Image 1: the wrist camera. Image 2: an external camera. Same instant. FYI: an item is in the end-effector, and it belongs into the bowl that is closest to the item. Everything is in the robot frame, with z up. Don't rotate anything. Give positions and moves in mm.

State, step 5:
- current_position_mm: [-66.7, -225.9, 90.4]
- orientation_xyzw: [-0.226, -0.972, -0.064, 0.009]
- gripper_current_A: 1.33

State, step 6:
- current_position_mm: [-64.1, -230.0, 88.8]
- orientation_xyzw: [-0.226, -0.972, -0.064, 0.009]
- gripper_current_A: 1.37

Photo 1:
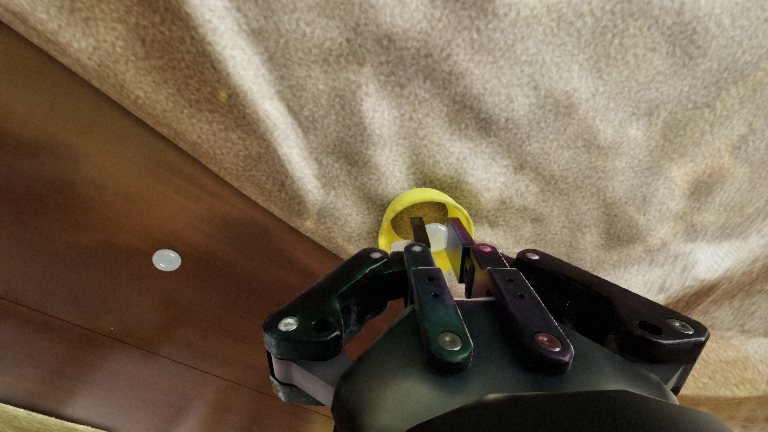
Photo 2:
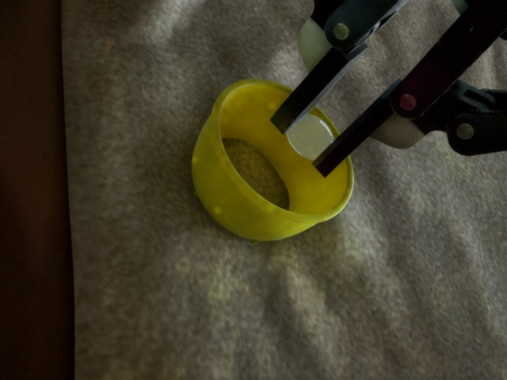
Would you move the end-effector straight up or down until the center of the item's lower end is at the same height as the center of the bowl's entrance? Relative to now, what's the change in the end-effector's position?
[0.0, 0.0, -2.5]

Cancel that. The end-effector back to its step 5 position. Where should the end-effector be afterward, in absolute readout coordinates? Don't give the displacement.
[-66.7, -225.9, 90.4]

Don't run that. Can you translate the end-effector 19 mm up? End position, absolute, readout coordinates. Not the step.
[-64.1, -230.0, 107.8]
